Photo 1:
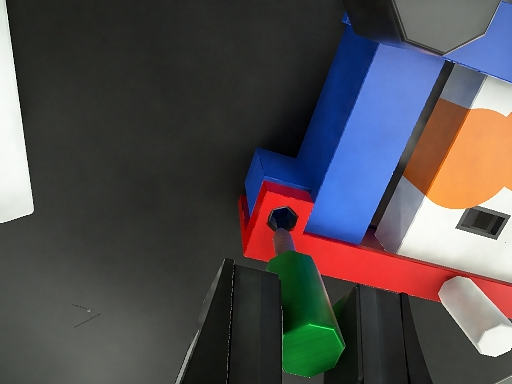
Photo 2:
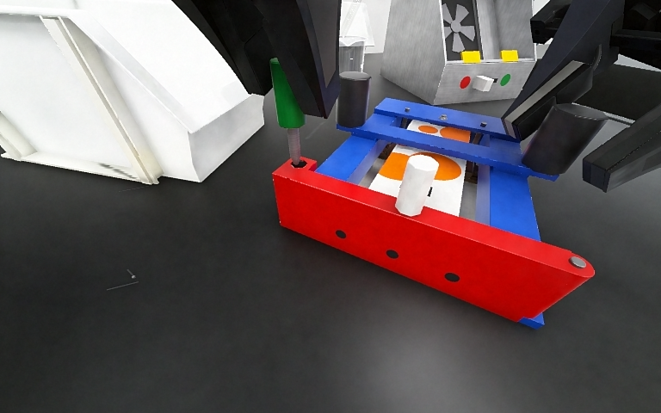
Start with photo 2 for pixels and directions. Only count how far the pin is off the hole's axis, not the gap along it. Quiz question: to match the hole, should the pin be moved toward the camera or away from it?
Away from it
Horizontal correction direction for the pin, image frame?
right
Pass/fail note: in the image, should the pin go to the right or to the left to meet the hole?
To the right
